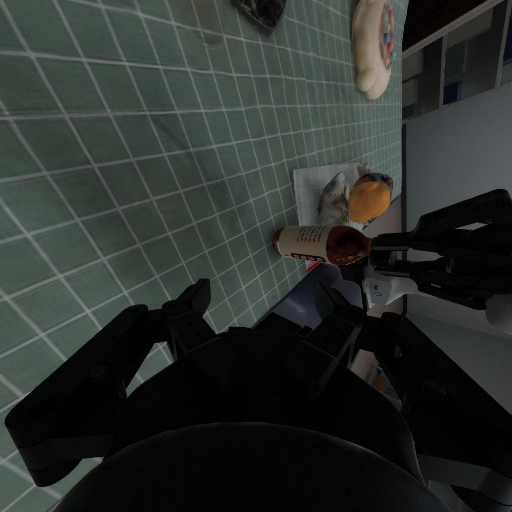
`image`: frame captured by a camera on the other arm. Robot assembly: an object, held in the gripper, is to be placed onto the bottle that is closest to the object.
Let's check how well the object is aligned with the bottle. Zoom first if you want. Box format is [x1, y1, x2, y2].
[330, 230, 430, 330]
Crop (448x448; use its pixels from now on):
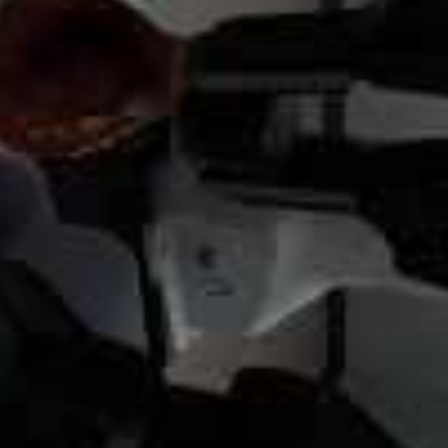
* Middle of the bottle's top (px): (183, 76)
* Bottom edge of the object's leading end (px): (193, 167)
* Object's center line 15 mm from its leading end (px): (260, 118)
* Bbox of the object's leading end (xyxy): [177, 56, 223, 167]
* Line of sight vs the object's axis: 70.9 degrees
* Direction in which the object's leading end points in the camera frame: [-0.60, -0.12, 0.79]
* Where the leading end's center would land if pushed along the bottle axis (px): (165, 108)
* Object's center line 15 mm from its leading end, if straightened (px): (260, 117)
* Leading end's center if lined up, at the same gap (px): (218, 78)
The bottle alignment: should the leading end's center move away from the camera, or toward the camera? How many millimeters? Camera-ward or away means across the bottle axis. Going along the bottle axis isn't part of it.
Can't tell exactly from this view: probably between 3.0 mm away and 19.0 mm away. A closer look or another angle would help.
